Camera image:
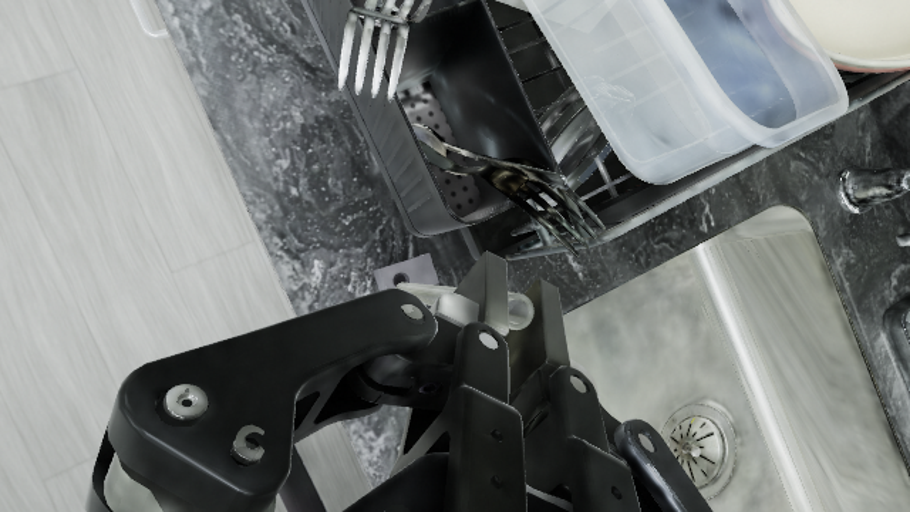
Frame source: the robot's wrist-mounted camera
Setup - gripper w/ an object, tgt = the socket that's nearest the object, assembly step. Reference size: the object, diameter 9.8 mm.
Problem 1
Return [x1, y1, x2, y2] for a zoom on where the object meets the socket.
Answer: [320, 230, 470, 380]
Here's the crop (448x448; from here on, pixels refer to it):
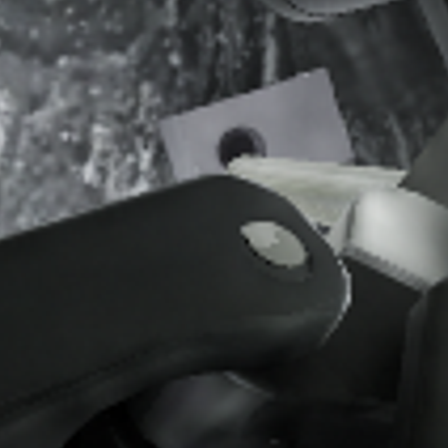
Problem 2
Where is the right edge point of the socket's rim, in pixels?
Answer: [266, 151]
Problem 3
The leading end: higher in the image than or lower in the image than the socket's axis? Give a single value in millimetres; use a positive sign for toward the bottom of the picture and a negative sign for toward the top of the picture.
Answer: +6
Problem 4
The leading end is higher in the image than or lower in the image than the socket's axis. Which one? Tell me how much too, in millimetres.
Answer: 6 mm lower
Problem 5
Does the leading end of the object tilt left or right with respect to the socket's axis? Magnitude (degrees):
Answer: 2.6° right
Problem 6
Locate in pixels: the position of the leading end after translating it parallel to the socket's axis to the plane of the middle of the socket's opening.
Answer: [237, 179]
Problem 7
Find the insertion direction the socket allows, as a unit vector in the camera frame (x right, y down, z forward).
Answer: [-0.29, 0.07, 0.95]
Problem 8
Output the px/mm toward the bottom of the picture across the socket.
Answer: 4.5
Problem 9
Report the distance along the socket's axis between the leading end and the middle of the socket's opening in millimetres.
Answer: Unclear when looking along the axis: roughly 0 to 35 mm. A look from the side would settle it.
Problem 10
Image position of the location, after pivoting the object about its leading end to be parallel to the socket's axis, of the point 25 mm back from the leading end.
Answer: [270, 177]
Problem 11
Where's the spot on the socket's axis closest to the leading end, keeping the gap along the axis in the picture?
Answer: [251, 149]
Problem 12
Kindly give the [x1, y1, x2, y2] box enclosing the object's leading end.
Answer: [224, 156, 268, 201]
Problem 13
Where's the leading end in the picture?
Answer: [246, 178]
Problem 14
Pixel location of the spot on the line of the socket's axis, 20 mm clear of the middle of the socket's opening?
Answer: [259, 148]
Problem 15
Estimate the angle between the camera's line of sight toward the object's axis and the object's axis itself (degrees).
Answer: 8.5
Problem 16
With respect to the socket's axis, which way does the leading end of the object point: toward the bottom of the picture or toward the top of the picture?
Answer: Up
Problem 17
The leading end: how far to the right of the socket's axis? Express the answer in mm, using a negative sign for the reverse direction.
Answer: -1
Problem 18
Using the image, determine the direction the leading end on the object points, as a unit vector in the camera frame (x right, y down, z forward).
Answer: [-0.24, 0.04, 0.97]
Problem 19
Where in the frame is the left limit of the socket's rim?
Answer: [217, 150]
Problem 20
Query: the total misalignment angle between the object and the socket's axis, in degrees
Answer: 3.5
